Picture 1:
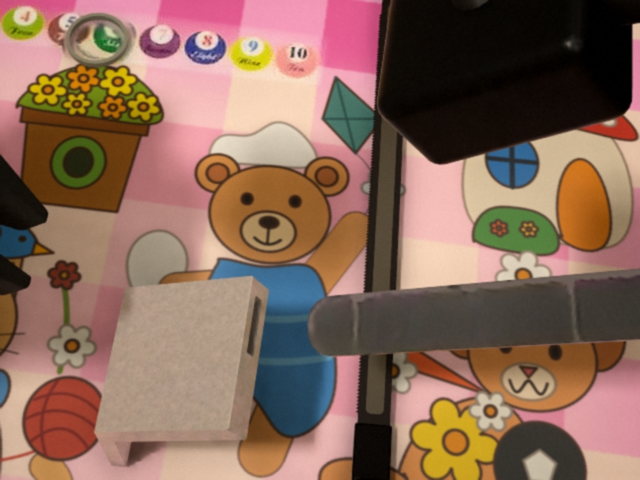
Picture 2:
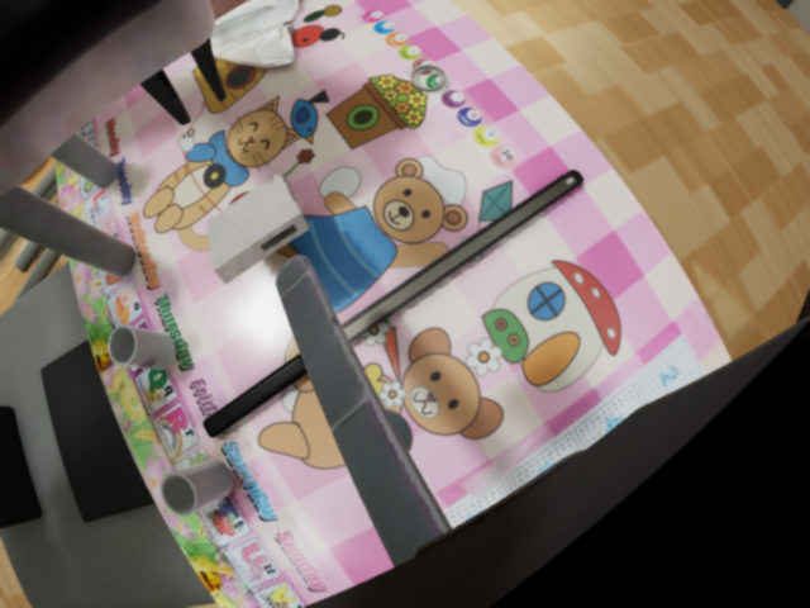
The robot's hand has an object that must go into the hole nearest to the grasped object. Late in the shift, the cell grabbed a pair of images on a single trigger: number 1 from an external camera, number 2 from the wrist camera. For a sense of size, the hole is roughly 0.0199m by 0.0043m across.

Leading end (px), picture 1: (309, 327)
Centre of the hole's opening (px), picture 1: (254, 326)
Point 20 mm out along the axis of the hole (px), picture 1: (309, 322)
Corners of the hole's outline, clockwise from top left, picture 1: (255, 295), (261, 300), (253, 357), (246, 352)
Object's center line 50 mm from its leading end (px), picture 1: (457, 316)
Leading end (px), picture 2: (288, 263)
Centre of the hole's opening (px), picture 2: (278, 238)
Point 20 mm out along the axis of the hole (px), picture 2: (287, 260)
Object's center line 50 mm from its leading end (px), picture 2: (320, 338)
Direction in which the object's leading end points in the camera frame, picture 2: [-0.44, -0.62, 0.65]
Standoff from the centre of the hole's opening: 19 mm
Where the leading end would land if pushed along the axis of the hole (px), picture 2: (280, 242)
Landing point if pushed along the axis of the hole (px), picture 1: (258, 330)
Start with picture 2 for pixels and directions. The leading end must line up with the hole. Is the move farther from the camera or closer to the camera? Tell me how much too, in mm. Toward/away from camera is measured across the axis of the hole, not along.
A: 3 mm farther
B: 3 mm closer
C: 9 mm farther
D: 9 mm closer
B
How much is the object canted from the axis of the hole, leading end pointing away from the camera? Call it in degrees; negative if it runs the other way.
1
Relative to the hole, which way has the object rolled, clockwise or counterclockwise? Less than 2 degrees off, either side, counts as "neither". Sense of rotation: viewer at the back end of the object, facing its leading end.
Counterclockwise
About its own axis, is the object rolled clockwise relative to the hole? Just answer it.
No
